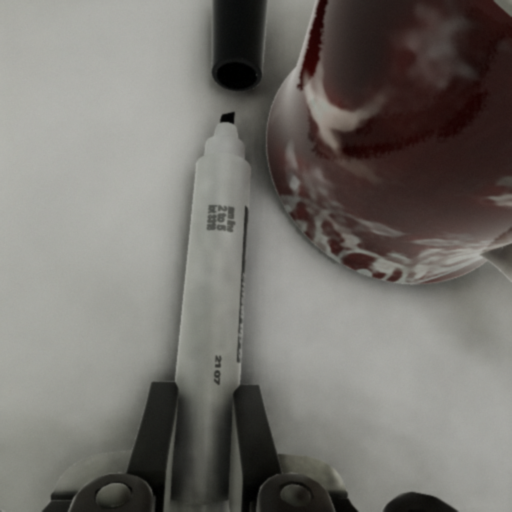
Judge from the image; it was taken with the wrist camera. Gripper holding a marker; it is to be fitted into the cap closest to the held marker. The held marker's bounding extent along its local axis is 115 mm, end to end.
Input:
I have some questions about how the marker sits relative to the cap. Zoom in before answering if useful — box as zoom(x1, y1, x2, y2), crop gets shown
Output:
zoom(120, 60, 310, 250)
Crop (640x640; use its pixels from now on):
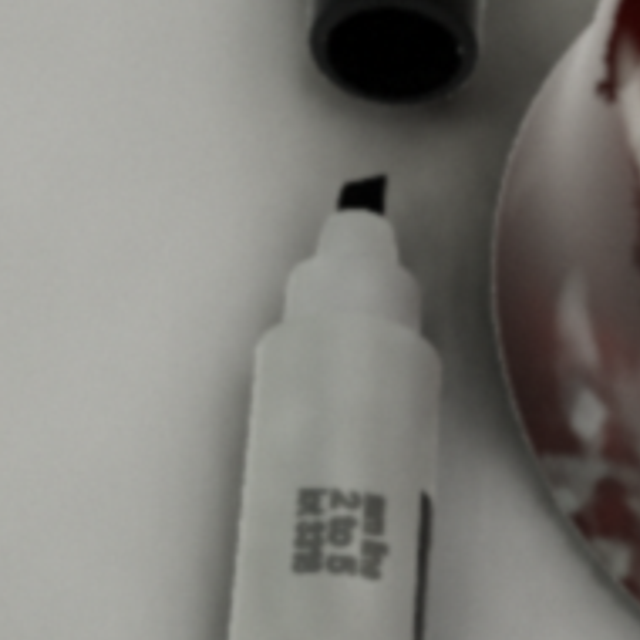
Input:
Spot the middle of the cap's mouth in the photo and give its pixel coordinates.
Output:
(393, 53)
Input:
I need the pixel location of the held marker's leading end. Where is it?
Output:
(368, 179)
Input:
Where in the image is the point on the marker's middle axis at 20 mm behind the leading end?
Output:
(354, 366)
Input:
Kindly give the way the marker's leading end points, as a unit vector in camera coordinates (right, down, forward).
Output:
[0.04, -0.95, 0.30]
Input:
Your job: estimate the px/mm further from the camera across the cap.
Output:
6.8
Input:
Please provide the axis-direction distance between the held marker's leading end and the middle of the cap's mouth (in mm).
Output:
13.9
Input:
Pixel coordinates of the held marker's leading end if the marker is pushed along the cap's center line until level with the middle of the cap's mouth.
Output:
(375, 53)
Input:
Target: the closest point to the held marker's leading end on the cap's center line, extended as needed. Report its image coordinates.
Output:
(386, 179)
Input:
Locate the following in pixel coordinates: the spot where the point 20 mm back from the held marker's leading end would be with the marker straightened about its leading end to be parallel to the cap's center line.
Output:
(356, 372)
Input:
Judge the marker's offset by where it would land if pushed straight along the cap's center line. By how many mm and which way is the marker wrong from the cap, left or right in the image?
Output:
1.7 mm left
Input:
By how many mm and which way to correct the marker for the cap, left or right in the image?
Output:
1.7 mm right
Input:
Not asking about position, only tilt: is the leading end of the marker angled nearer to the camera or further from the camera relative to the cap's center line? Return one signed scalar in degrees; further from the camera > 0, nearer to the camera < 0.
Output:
3
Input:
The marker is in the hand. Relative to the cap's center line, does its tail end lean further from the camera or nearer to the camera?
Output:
nearer
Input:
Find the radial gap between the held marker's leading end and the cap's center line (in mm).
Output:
1.7
